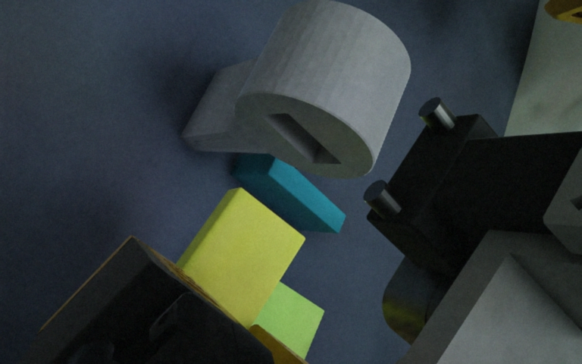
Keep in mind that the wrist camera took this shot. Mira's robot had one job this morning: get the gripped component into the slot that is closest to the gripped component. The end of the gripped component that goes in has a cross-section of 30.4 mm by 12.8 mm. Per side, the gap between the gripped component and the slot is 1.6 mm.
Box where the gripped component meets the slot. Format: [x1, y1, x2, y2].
[130, 70, 390, 330]
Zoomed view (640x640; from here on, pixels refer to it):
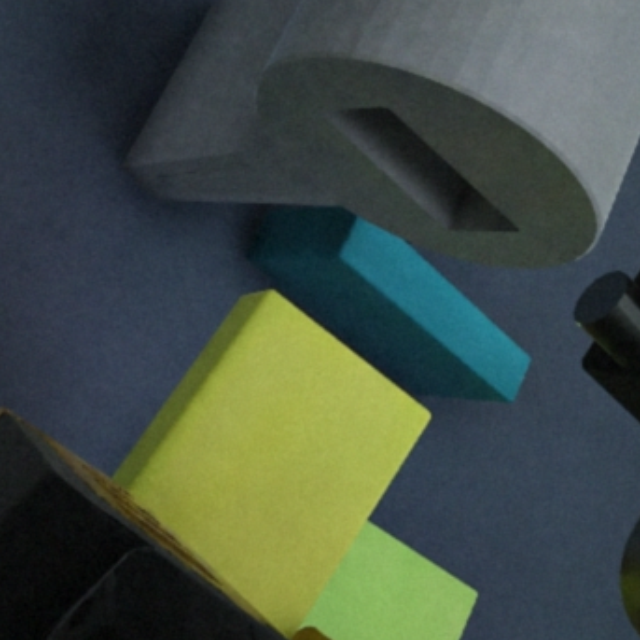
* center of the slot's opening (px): (422, 172)
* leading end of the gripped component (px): (338, 352)
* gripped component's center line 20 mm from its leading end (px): (260, 467)
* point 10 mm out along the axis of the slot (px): (397, 227)
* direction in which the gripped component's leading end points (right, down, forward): [0.52, -0.78, 0.34]
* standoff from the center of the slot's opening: 32 mm
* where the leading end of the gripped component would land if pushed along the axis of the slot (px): (424, 167)
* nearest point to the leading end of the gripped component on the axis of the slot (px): (337, 355)

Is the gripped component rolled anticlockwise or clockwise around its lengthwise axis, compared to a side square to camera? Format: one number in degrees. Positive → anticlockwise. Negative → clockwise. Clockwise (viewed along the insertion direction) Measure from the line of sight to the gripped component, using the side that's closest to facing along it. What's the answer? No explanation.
-16

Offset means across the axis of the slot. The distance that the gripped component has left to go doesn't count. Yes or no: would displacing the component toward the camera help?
No

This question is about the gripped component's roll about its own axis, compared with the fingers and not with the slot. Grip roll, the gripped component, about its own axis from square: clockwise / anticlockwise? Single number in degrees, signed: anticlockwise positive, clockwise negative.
+7

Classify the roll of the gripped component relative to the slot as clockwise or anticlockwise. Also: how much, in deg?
anticlockwise, 20 degrees

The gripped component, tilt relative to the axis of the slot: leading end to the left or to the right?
right
